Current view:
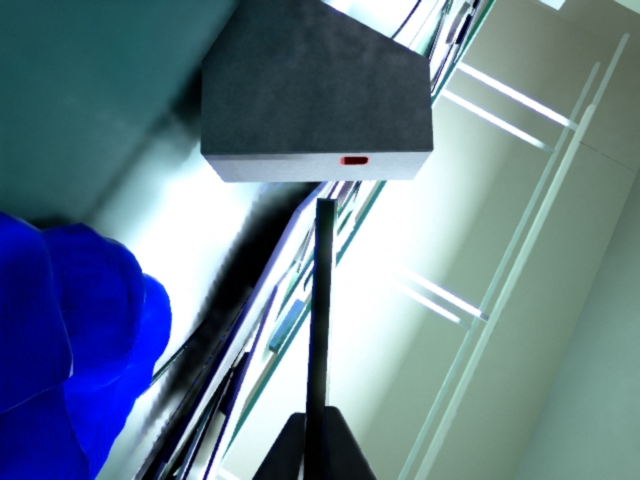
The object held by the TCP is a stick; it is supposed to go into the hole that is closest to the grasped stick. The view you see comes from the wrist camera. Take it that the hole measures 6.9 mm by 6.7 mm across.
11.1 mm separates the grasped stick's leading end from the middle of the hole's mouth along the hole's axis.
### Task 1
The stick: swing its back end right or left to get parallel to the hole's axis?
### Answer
Right
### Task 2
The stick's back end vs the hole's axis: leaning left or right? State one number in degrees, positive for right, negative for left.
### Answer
-4
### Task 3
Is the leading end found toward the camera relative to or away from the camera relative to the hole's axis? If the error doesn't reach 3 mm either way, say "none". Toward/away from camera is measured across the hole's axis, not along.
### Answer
Toward
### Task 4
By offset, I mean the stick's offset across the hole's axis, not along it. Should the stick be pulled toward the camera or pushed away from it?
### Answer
pushed
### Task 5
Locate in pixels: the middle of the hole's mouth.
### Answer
(354, 160)
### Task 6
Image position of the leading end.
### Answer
(327, 199)
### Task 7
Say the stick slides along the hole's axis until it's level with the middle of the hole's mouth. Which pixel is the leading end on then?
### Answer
(326, 156)
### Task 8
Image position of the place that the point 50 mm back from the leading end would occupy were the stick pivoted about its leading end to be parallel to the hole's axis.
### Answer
(330, 412)
